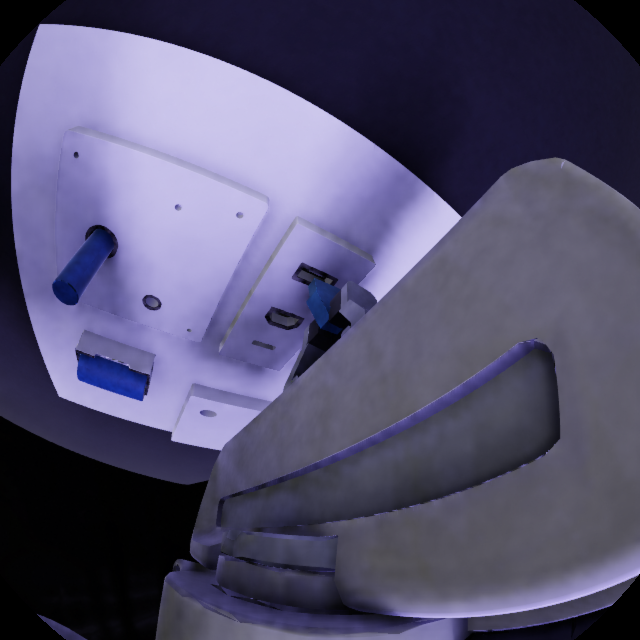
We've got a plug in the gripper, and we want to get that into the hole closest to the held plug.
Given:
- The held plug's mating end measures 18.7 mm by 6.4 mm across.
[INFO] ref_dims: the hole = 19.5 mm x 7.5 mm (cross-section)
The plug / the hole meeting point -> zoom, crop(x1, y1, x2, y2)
crop(260, 230, 360, 330)
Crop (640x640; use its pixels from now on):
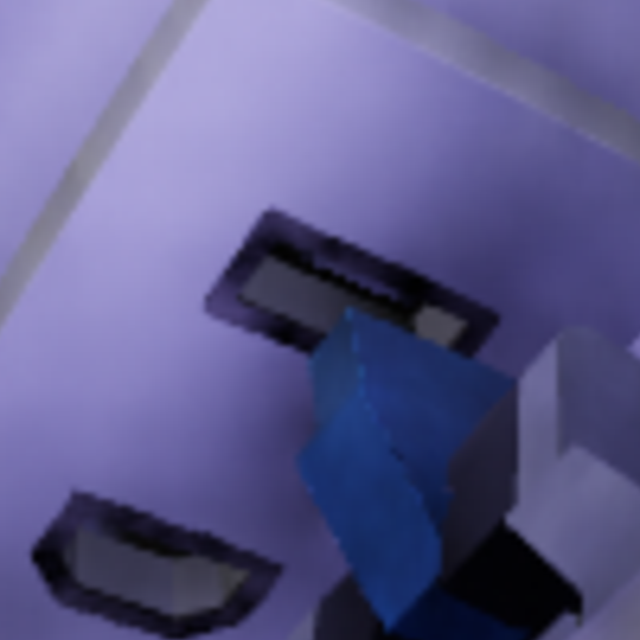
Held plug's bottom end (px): (423, 373)
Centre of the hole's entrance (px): (354, 312)
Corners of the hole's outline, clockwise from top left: (279, 237), (471, 324), (423, 381), (234, 300)
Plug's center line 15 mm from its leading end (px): (449, 500)
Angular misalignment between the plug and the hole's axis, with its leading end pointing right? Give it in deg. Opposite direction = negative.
-1
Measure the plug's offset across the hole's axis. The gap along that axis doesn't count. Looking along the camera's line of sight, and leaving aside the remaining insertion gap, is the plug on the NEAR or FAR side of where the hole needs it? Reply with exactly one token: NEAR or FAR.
FAR
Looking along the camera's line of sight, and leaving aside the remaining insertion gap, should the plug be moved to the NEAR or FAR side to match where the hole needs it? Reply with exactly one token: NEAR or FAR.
NEAR
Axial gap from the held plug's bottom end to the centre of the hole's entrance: 8 mm
